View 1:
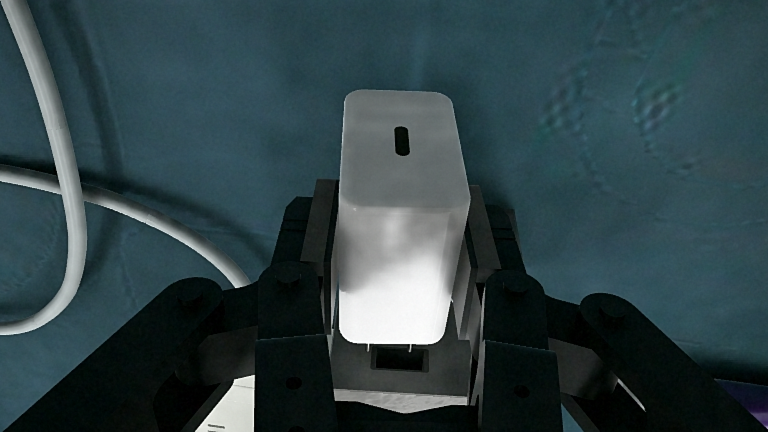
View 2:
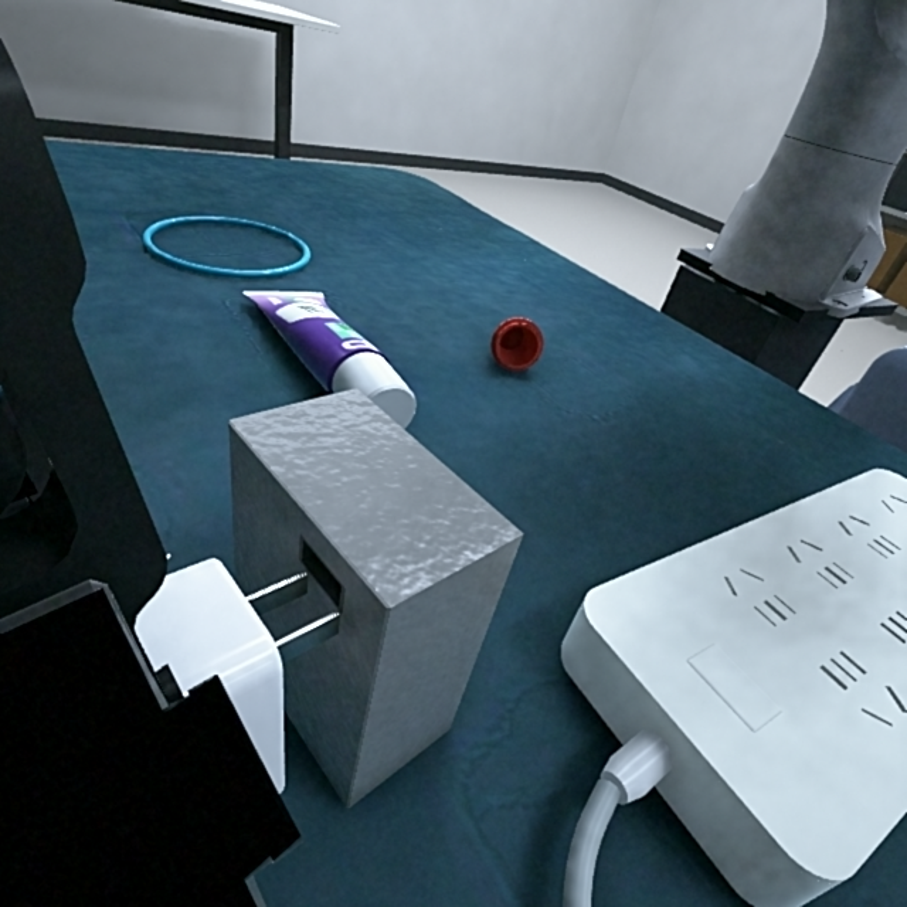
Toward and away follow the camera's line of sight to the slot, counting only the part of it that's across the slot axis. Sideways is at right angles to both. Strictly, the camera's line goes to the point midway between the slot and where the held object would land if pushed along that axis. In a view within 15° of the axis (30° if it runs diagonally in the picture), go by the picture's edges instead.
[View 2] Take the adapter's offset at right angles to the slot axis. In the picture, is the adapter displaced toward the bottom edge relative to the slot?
Yes
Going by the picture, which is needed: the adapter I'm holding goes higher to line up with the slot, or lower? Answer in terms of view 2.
higher
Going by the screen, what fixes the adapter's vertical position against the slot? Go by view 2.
Bring it higher
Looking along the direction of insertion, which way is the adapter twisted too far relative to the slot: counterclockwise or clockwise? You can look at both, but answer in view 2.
counterclockwise
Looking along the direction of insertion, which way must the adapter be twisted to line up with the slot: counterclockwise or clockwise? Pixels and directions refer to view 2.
clockwise
